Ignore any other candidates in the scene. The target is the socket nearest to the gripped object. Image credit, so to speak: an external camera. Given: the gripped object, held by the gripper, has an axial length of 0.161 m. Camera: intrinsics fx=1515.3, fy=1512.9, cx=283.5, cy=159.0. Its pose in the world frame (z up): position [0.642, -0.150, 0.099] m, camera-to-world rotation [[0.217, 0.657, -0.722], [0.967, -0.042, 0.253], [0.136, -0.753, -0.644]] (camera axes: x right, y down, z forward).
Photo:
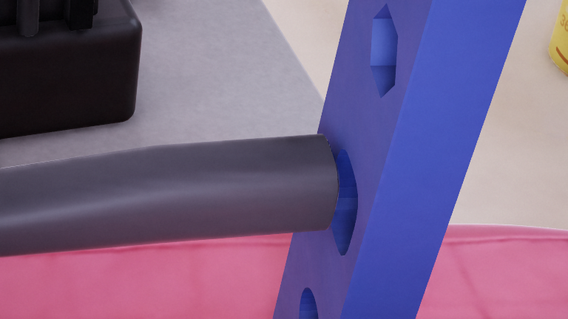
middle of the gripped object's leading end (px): (325, 182)
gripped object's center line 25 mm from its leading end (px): (235, 188)
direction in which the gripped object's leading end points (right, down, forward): [0.96, -0.06, 0.29]
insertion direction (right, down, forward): [0.97, -0.03, 0.24]
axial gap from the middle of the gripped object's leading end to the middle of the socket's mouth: 3.6 mm
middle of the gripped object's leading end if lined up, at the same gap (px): (329, 203)
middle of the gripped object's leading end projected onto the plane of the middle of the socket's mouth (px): (338, 181)
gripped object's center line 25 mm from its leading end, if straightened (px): (233, 185)

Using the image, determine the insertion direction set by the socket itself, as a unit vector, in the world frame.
[0.02, 1.00, 0.00]

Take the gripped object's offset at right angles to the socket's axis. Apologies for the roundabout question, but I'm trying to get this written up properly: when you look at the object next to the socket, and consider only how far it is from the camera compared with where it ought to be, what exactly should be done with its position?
Move it closer to the camera

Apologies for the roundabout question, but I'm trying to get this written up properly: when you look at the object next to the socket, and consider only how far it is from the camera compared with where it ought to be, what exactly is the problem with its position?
It's too far from the camera

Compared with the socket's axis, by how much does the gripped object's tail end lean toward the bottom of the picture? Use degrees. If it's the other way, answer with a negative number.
2.0

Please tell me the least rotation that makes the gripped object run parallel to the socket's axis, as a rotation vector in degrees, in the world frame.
[1, 0, -4]

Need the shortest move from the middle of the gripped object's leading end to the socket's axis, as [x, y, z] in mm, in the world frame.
[6.1, -0.1, -2.0]

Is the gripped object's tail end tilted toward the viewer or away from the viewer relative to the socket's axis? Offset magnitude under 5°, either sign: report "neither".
neither

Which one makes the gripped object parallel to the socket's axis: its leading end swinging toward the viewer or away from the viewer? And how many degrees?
toward, 2.9°

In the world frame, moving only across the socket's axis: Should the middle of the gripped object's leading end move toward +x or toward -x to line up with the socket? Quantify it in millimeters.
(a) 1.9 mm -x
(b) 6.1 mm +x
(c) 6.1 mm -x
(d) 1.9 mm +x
b
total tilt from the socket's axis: 3.6°
